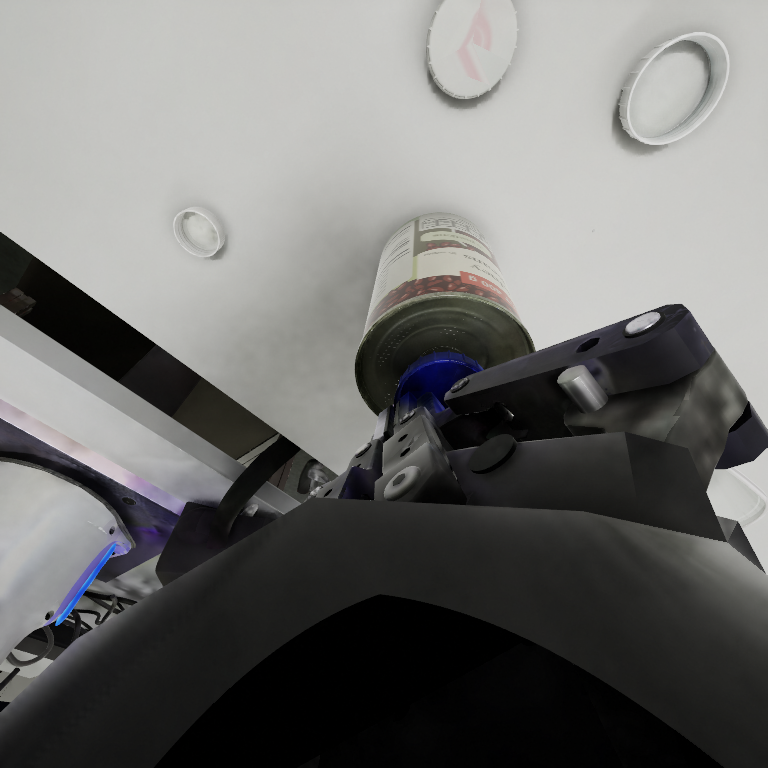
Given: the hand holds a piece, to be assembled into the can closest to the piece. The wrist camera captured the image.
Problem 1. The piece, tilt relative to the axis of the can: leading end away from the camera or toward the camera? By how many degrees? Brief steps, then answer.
If it were straight, the piece would be seen about 41° from end-on
It's seen about 26° from end-on
Its rear end leans 41 - 26 = 15° toward the camera, so its leading end points away from the camera
Answer: 15° away
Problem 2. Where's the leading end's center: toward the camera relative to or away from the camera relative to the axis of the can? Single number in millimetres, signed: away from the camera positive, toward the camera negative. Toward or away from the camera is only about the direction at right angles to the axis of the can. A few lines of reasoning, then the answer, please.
Leading end at x=444, y=394, can at x=443, y=377
Gap along the axis ≈ 6.4 mm
Pushed straight in, it lands at x=443, y=384
Its miss has a component of 7.2 px away from the camera
Scale that way ≈ 1.85 px/mm
Offset = 7.2 / 1.85 = 3.9 mm
Answer: 3.9
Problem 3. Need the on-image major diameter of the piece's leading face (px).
95
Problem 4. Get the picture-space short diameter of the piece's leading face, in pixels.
84
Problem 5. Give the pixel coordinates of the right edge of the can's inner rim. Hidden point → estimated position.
x=534, y=370
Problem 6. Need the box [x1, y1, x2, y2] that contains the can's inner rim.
[357, 297, 534, 436]
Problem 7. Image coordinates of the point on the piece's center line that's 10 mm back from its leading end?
x=444, y=406
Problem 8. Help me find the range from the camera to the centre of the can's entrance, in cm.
15.9 cm
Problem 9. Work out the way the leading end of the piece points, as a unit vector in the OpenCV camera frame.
[0.11, -0.42, 0.90]
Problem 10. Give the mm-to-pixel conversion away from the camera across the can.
1.9
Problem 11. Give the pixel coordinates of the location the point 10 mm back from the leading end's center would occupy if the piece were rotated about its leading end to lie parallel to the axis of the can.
x=445, y=411
